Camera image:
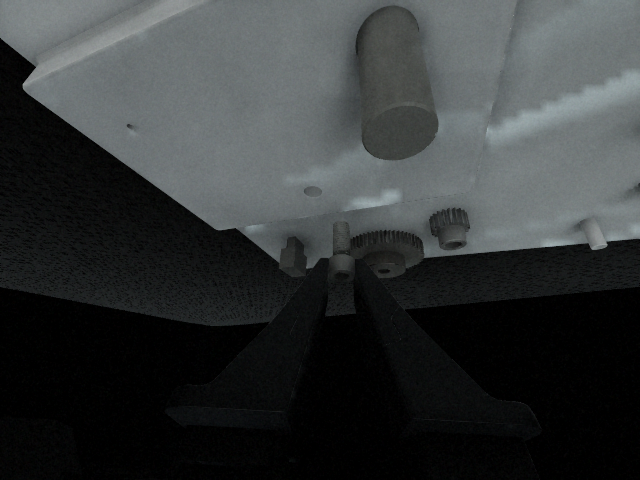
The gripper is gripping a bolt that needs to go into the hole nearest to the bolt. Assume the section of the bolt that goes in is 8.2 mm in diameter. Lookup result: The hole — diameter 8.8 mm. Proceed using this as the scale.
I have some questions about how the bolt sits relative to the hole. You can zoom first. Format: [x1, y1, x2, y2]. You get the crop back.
[250, 150, 370, 270]
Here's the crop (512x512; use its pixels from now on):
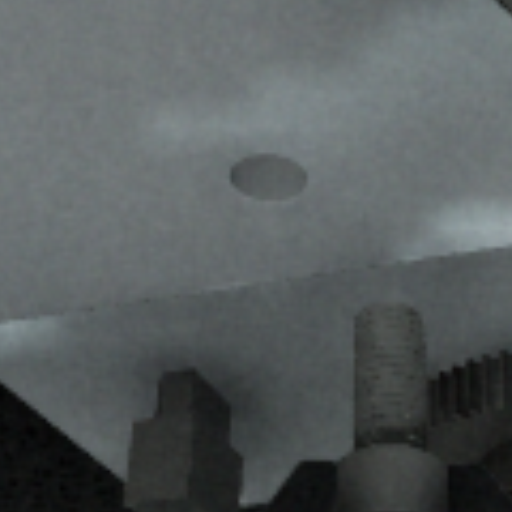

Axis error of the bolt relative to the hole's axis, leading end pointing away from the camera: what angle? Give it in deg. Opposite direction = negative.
7

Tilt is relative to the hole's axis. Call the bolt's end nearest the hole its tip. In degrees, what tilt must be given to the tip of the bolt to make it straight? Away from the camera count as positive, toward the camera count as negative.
-7°

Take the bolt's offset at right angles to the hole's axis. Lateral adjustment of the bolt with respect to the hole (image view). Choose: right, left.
Left

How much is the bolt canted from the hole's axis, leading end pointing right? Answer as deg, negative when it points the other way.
0

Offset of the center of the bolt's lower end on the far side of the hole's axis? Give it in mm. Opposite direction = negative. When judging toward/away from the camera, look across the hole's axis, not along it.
8

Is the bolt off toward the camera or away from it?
away
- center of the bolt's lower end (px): (389, 322)
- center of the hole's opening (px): (268, 179)
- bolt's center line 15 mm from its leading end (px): (389, 431)
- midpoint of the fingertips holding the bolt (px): (400, 482)
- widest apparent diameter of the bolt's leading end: 70 px
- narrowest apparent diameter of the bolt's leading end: 41 px
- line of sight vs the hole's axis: 54°
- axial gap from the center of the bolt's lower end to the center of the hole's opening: 14 mm
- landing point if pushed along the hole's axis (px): (389, 222)
